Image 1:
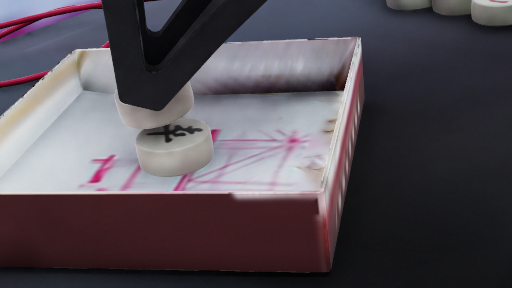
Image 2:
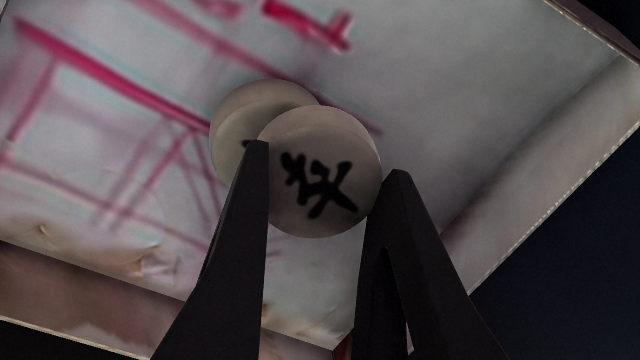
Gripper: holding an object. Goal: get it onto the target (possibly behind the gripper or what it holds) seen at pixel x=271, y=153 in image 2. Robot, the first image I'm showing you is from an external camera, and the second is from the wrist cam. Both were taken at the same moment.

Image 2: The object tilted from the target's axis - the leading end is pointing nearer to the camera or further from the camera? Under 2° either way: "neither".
Further

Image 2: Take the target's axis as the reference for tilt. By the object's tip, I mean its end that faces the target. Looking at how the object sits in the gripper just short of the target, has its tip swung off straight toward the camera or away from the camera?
Its tip has swung 6.8° away from the camera.

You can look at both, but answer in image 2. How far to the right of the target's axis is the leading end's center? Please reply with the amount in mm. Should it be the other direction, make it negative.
+8

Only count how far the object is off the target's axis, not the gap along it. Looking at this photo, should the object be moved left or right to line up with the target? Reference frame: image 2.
It should be moved left.

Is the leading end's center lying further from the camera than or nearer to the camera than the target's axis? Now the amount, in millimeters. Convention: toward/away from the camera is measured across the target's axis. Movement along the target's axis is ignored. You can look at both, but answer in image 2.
1 mm nearer

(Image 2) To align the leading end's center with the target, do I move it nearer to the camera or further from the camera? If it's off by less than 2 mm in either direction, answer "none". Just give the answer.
none
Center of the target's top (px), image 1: [172, 133]
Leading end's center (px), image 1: [158, 110]
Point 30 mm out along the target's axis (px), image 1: [157, 51]
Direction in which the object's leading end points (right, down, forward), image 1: [0.21, 0.85, 0.49]
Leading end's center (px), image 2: [312, 160]
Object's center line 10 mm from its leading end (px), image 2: [318, 184]
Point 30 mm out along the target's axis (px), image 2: [284, 246]
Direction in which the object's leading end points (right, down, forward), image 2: [-0.11, -0.50, 0.86]
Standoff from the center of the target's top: 6 mm
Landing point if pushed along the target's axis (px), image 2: [309, 145]
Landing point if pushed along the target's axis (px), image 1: [161, 126]
